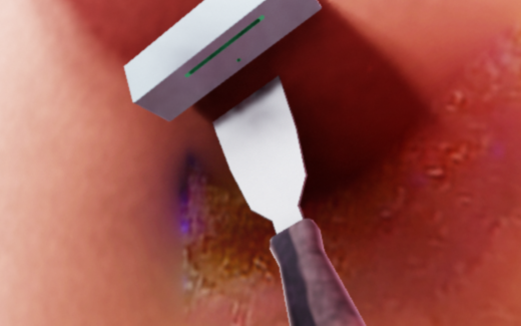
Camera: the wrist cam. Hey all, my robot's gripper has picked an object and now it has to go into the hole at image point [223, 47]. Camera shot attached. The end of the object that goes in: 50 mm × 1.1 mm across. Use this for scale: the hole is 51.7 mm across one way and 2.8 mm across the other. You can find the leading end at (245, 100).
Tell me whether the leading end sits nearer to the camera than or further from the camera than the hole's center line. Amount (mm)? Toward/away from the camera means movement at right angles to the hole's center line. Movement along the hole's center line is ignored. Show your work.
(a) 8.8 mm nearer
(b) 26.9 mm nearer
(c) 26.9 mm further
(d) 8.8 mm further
Leading end at (245, 100), hole at (223, 47)
Gap along the axis ≈ 19.8 mm
Pushed straight in, it lands at (234, 76)
Its miss has a component of 30.9 px further from the camera
Scale that way ≈ 1.15 px/mm
Offset = 30.9 / 1.15 = 26.9 mm
=> c
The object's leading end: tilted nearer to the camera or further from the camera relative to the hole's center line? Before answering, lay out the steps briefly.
If it were straight, the object would be seen about 53° from end-on
It's seen about 44° from end-on
Its rear end leans 53 - 44 = 9° nearer to the camera, so its leading end points further from the camera
=> Further
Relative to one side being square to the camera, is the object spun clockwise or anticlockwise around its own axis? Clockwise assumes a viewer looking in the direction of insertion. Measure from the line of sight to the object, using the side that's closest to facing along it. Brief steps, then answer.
Across its leading end, its midline runs from (212, 123) to (279, 75)
Square to the camera, that would run from (205, 114) to (285, 85)
So it's rolled about 21° anticlockwise
=> Anticlockwise
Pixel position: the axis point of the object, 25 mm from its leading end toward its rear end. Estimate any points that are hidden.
(255, 129)
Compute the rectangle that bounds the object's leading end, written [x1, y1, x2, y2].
[212, 75, 279, 123]
